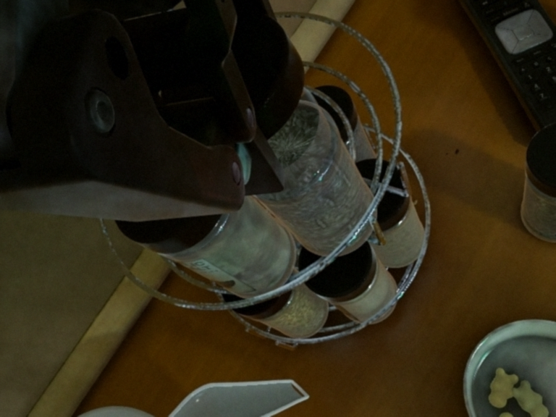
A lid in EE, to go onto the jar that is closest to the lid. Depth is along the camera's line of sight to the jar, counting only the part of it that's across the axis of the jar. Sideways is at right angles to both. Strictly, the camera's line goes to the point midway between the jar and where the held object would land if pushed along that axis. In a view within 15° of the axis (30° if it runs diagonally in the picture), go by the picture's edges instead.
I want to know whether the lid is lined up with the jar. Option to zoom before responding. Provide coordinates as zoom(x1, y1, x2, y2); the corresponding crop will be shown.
zoom(100, 0, 370, 270)
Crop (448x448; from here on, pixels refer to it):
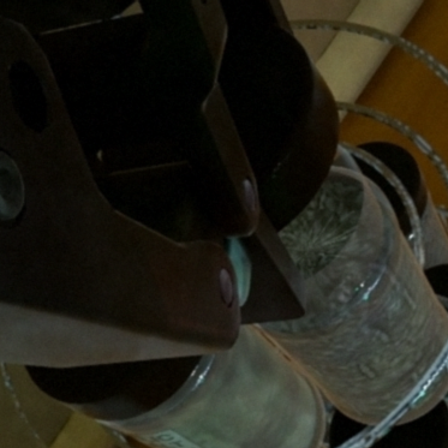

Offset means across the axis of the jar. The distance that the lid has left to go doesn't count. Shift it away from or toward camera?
Away

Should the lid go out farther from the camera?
Yes

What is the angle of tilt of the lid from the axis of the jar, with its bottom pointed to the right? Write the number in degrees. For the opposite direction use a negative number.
3
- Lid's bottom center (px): [233, 156]
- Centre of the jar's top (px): [301, 243]
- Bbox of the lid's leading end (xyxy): [137, 60, 340, 259]
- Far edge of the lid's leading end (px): [187, 95]
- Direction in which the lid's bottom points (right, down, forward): [0.42, 0.36, 0.83]

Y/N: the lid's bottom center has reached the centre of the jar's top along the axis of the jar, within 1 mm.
No
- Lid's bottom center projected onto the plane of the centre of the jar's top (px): [302, 246]
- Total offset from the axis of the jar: 1.0 mm
